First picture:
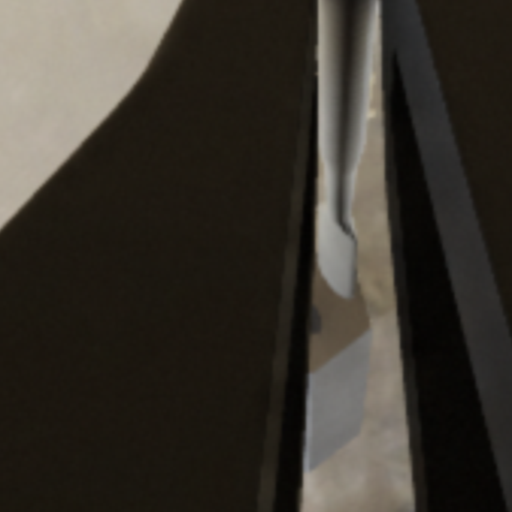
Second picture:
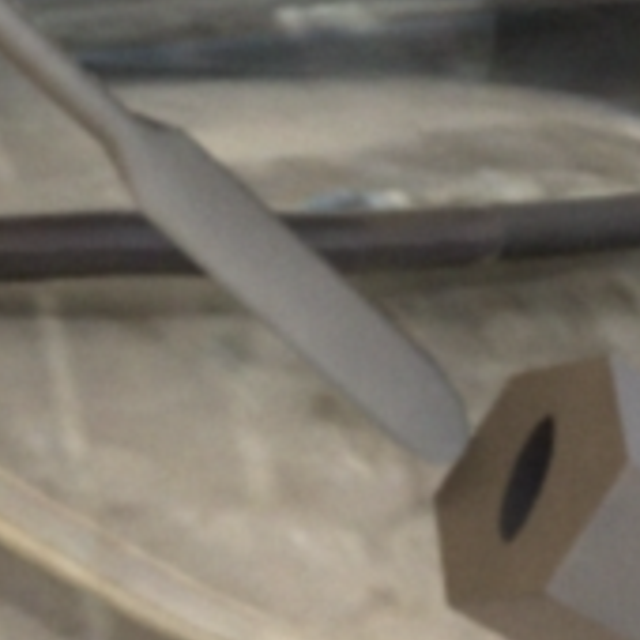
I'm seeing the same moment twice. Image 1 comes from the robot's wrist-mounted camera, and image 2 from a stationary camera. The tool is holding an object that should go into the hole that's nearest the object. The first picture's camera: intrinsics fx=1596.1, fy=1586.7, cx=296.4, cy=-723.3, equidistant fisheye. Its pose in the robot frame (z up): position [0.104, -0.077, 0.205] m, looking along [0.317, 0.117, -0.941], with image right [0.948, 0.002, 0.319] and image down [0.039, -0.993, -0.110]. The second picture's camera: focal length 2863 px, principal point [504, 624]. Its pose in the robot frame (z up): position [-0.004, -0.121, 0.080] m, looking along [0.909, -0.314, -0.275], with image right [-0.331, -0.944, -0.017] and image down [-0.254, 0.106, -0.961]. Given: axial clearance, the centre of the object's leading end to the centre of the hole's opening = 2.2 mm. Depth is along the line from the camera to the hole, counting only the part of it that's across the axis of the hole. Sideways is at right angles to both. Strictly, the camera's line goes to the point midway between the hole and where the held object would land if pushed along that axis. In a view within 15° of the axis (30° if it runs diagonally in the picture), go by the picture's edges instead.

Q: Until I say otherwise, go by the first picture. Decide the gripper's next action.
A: Tilt the object's rear end 10 degrees away from the viewer, pivoting on its leading end. Move the object 4.4 mm to the left and 1.7 mm toward the viewer. Then guide it straight in.
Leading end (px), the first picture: [334, 288]
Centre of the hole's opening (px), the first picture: [296, 306]
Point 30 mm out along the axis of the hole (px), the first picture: [298, 196]
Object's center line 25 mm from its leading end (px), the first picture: [337, 231]
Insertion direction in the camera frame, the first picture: [-0.01, 0.88, 0.48]
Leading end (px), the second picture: [463, 446]
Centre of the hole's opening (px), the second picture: [527, 478]
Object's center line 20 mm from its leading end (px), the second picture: [258, 258]
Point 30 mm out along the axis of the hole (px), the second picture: [146, 250]
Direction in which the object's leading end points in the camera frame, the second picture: [0.59, 0.51, 0.62]
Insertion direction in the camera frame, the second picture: [0.72, 0.40, 0.57]
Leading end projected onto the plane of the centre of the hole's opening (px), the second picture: [489, 461]
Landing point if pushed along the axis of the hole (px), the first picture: [334, 295]
